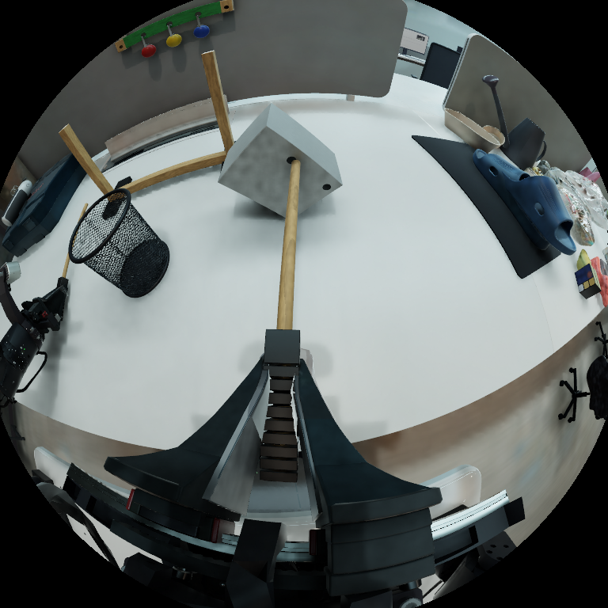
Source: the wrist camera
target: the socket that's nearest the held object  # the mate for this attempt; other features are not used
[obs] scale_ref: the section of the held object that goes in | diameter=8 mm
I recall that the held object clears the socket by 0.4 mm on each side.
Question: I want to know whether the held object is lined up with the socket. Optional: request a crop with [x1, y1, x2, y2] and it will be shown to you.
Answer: [270, 100, 370, 200]
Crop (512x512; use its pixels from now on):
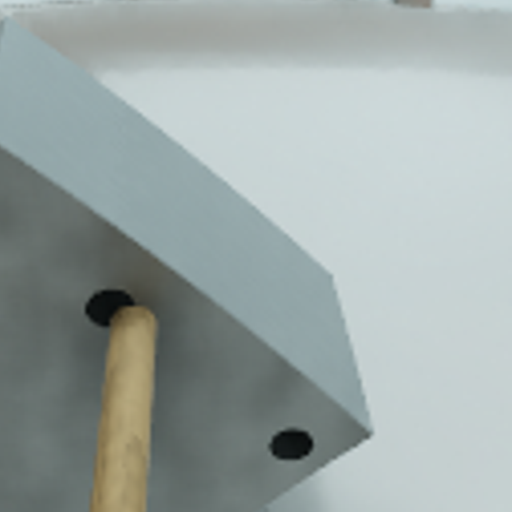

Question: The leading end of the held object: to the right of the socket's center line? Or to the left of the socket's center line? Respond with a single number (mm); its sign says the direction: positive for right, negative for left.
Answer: +4.0

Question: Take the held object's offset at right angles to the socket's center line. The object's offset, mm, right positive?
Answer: 4.0 mm

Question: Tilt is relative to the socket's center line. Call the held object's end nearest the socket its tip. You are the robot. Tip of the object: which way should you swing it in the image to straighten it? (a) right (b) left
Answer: b

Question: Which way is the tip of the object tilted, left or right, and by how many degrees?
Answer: Right, 4 degrees

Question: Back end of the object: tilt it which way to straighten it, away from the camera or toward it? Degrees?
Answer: Away from the camera, 5°

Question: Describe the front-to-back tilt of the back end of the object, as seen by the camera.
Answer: Leaning toward the camera

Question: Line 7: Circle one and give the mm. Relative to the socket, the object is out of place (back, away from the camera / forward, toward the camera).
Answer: Back, away from the camera, 2.6 mm

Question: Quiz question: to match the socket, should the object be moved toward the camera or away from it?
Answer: Toward it
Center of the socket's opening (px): (110, 308)
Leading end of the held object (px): (134, 321)
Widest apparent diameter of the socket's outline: 50 px
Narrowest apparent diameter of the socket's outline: 39 px
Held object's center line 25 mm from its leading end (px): (127, 393)
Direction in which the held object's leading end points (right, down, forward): [0.02, -0.91, 0.41]
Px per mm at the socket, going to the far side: 4.4
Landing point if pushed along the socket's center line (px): (134, 319)
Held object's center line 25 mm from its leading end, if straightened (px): (137, 403)
